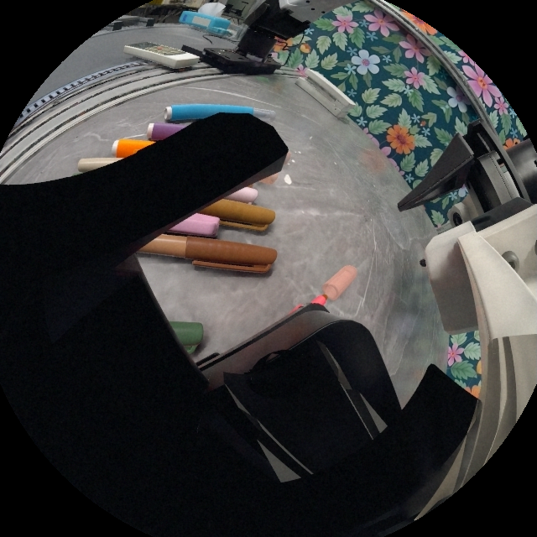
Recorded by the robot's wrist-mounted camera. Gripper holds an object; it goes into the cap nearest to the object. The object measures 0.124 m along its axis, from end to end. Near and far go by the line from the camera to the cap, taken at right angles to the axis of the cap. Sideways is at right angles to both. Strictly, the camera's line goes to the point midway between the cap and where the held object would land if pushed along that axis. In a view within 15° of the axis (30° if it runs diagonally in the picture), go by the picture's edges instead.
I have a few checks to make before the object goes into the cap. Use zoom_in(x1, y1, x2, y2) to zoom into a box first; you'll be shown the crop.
zoom_in(280, 240, 380, 340)
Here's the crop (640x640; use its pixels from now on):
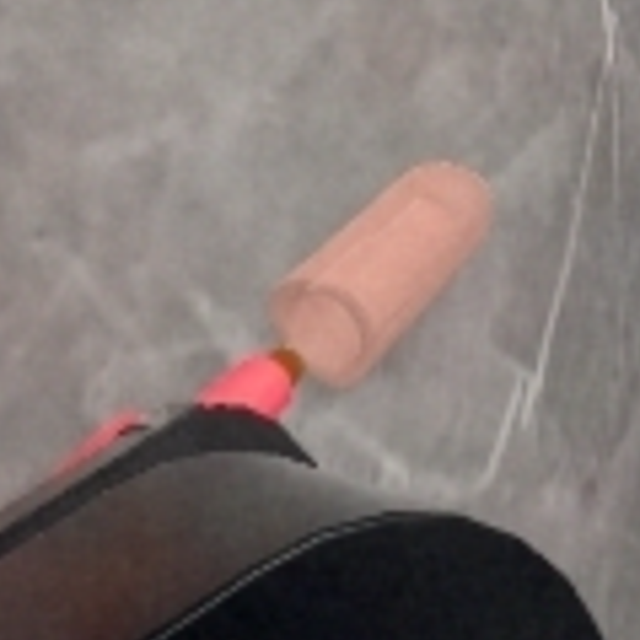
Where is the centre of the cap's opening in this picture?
(322, 331)
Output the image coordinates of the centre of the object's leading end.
(299, 354)
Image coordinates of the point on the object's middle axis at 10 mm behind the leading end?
(255, 397)
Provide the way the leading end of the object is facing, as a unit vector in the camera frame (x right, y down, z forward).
[0.68, -0.39, 0.62]
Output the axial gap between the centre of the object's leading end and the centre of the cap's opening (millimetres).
7.0
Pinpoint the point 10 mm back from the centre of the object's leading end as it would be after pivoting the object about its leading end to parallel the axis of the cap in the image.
(251, 399)
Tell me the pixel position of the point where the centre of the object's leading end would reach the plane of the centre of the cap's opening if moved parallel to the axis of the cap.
(329, 325)
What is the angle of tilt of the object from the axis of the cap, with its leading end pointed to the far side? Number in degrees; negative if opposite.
4
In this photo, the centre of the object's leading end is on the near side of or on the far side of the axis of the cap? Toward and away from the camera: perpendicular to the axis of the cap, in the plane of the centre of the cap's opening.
Near side
